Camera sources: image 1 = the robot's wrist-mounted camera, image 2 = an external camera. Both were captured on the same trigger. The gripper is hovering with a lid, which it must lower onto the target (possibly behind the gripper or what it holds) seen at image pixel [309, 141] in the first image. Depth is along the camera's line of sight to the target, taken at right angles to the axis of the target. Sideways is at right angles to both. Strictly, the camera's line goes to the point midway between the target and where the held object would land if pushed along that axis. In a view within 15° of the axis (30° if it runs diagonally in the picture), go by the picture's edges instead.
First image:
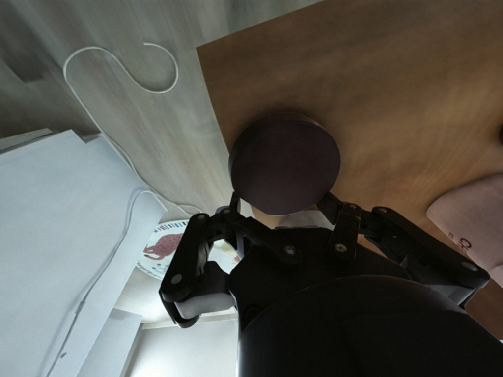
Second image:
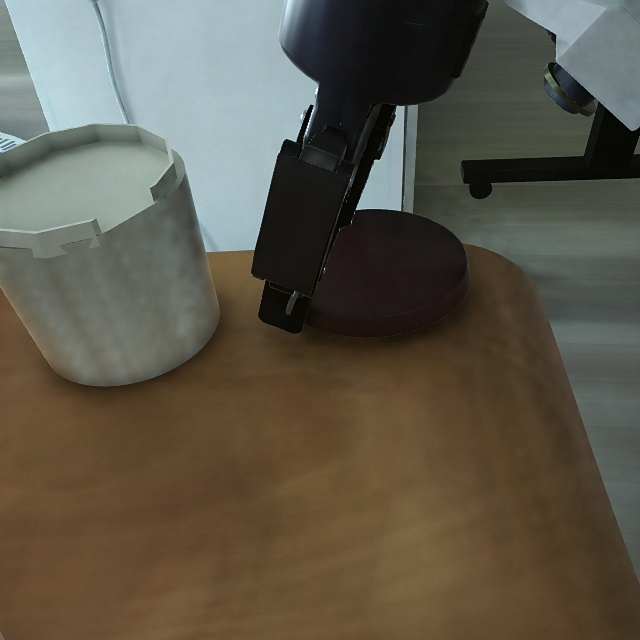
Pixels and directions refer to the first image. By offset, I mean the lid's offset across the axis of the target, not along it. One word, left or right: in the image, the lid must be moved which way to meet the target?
right
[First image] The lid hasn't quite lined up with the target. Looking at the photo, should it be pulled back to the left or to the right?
It should be pulled back to the right.
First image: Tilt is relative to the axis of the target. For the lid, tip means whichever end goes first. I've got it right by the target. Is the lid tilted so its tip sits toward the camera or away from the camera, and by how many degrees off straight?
Tip toward the camera, 2°
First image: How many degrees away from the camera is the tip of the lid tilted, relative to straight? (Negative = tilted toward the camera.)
-2°
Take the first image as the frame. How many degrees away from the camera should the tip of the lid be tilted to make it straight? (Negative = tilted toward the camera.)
2°
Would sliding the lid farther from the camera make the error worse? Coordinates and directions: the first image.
Yes
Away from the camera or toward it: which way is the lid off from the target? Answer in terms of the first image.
away
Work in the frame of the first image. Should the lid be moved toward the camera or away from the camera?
toward the camera
